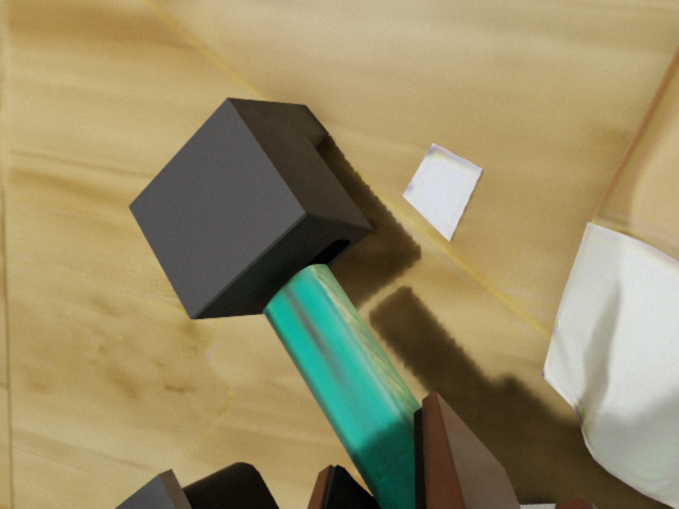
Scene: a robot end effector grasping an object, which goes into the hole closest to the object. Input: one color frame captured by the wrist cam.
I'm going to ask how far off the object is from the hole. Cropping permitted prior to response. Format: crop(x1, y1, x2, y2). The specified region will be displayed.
crop(150, 169, 490, 509)
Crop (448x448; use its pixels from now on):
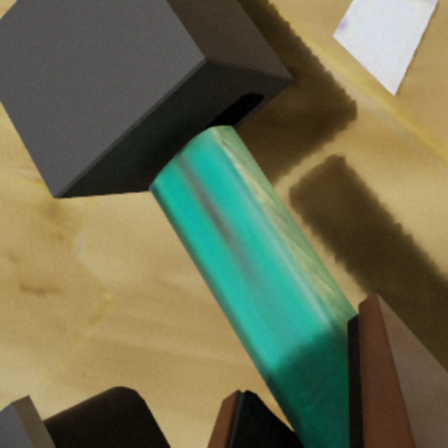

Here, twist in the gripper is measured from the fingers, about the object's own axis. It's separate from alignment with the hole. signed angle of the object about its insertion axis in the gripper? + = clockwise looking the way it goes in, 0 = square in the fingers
-11°

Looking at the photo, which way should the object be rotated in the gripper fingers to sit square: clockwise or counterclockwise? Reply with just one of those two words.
clockwise

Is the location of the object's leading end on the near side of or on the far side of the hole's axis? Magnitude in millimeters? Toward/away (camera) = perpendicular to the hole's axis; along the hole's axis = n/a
7.1 mm to the near side

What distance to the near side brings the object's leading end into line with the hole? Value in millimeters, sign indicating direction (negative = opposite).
-7.1

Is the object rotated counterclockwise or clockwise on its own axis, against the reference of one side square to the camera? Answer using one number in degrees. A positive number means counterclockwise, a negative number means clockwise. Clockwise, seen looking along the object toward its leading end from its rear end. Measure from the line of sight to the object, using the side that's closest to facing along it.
33

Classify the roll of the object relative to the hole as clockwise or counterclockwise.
counterclockwise

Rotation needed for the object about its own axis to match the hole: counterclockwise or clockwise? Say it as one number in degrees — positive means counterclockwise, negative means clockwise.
-7
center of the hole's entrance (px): [221, 125]
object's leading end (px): [186, 152]
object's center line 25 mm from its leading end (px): [247, 248]
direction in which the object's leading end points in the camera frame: [-0.53, -0.78, 0.34]
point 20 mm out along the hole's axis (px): [269, 196]
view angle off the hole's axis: 71°

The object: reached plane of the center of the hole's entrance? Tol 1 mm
no
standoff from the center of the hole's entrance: 3.2 mm
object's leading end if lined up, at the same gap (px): [229, 136]
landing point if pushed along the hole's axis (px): [179, 140]
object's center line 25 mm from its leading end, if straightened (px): [247, 248]
